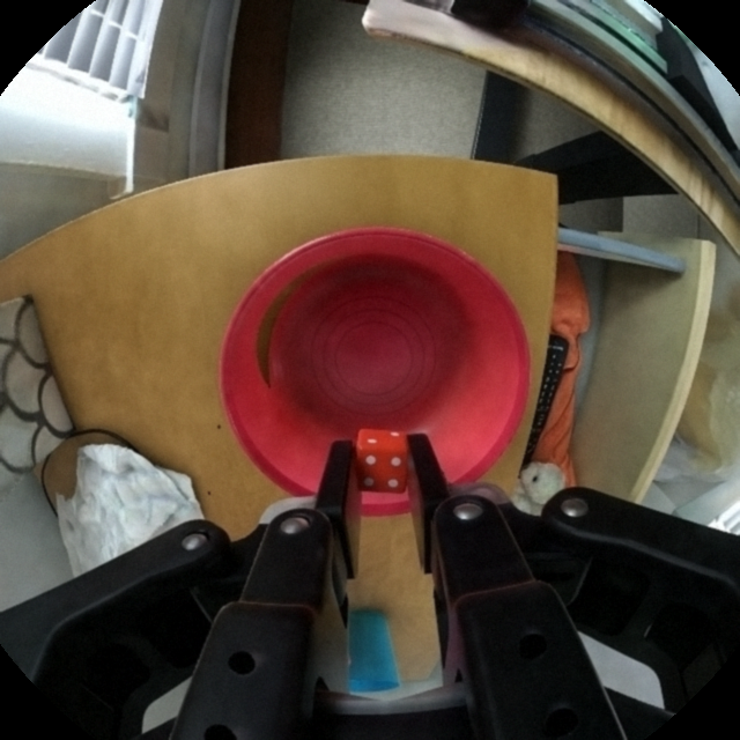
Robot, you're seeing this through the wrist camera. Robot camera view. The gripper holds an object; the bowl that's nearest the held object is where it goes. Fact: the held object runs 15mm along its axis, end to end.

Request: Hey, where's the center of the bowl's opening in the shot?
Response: (379, 402)
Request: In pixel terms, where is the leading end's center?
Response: (381, 450)
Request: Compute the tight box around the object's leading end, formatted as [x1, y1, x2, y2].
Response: [356, 427, 406, 472]
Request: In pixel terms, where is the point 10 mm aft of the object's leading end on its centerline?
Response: (381, 463)
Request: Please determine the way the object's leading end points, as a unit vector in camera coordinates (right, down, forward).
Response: [0.01, -0.15, 0.99]
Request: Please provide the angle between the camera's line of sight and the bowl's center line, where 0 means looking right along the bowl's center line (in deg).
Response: 28 degrees
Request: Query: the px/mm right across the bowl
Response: 2.8
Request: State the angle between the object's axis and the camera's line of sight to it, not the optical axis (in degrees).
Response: 24 degrees
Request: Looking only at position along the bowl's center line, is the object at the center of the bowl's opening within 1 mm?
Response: no
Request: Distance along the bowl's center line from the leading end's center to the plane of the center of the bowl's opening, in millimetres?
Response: 18 mm
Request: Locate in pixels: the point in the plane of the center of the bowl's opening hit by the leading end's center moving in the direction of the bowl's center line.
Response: (378, 421)
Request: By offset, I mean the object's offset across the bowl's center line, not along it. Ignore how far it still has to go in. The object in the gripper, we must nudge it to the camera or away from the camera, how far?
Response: To the camera, 8 mm.
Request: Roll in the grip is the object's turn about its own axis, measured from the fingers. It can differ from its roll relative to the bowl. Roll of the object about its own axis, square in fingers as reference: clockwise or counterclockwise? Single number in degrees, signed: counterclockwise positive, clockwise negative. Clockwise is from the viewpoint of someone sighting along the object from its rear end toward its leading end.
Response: -10
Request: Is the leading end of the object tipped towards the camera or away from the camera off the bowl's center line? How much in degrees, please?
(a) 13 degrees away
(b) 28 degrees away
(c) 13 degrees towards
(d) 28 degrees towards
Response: a
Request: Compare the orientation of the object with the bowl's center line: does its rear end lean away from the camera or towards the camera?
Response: towards
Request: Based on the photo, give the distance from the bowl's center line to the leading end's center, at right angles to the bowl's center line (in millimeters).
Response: 8 mm
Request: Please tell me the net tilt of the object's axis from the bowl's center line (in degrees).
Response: 13 degrees
